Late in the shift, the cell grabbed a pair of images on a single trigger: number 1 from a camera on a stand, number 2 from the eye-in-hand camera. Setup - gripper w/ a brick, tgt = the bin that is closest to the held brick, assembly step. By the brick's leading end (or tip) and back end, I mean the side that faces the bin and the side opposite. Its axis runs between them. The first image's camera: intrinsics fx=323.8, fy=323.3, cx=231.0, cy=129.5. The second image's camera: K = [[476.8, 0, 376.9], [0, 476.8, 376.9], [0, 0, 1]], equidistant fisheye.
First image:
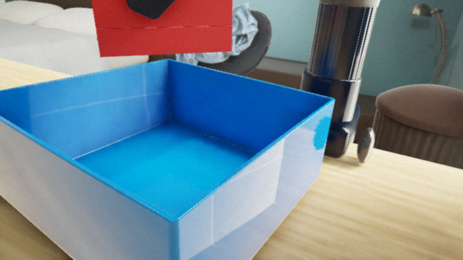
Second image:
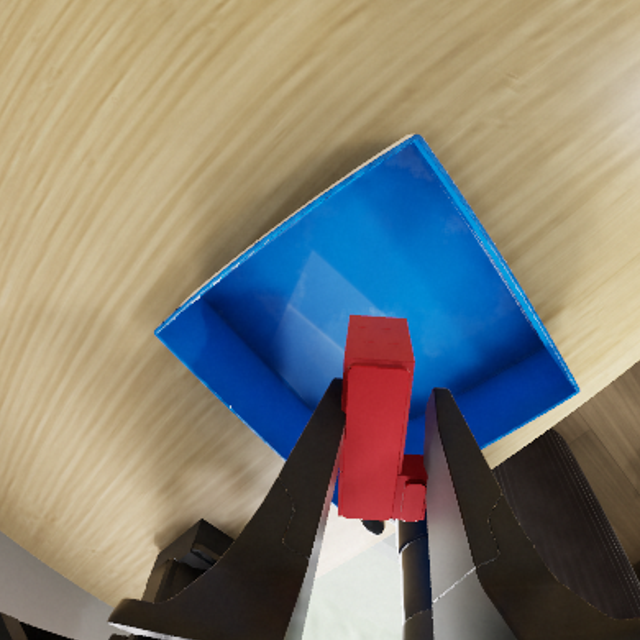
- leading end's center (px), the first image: [167, 50]
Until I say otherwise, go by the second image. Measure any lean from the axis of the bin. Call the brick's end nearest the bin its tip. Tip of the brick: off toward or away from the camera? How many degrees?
Away, 3°
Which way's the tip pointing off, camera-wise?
Away from the camera.
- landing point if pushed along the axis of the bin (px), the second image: [372, 361]
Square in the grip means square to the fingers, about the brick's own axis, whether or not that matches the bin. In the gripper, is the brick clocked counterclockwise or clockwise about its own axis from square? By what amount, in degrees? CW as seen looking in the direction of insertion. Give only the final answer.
counterclockwise, 3 deg
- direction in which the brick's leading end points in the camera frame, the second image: [-0.01, -0.45, 0.89]
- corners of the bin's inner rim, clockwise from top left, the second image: [158, 333], [410, 128], [576, 390], [349, 517]
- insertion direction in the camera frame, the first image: [-0.07, 0.91, 0.40]
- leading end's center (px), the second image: [372, 392]
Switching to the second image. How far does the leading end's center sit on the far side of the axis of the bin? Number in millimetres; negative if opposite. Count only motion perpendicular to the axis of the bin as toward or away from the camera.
-0.4
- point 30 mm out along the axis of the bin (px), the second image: [374, 412]
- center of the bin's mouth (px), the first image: [168, 98]
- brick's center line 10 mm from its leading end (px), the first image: [165, 23]
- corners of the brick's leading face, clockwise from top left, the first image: [103, 48], [222, 44], [232, 51], [100, 57]
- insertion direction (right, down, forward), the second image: [-0.01, -0.50, 0.87]
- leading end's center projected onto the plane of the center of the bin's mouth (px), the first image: [168, 98]
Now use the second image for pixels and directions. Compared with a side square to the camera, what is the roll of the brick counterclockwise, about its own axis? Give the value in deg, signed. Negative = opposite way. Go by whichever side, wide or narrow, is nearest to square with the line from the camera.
-4
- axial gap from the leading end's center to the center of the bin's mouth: 19.7 mm
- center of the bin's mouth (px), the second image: [374, 361]
